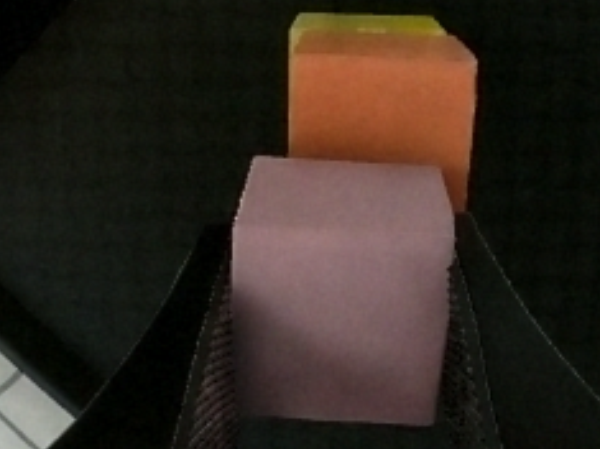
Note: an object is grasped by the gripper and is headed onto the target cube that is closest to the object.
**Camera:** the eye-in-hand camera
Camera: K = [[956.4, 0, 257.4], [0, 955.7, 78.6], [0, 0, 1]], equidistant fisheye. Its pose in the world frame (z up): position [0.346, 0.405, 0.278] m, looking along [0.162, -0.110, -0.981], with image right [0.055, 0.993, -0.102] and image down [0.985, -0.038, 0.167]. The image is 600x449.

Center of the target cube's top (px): [381, 147]
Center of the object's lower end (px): [340, 246]
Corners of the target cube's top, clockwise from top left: [290, 52], [478, 57], [467, 238], [286, 233]
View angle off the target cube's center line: 14 deg
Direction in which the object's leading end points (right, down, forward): [0.09, -0.23, 0.97]
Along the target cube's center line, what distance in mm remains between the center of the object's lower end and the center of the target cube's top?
Unclear from nearly end-on: about 0 to 7 mm. A look from the side would settle it.
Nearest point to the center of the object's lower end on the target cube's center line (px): [381, 152]
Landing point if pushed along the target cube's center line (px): [341, 239]
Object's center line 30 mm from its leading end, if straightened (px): [336, 309]
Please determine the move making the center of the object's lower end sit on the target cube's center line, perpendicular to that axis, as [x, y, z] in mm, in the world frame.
[-17.7, 8.1, 0.0]
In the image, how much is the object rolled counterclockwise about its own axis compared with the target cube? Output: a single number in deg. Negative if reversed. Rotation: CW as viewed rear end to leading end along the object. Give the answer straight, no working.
-2
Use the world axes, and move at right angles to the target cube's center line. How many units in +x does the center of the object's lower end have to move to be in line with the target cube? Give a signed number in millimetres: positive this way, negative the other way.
-18
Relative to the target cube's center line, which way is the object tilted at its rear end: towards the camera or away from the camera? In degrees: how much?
Away, 4 deg
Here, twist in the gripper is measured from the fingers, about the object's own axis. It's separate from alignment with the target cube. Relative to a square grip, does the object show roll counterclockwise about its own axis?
No
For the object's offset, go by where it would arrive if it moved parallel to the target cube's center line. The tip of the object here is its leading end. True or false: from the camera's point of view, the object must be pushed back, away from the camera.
False
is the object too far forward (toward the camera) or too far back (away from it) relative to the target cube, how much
too far back, 18 mm
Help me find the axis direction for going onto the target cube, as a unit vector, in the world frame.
[0.00, 0.00, -1.00]
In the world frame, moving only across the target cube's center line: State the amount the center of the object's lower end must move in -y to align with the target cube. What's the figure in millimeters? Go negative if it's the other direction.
-8
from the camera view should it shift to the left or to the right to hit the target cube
to the right
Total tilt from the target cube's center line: 4 deg
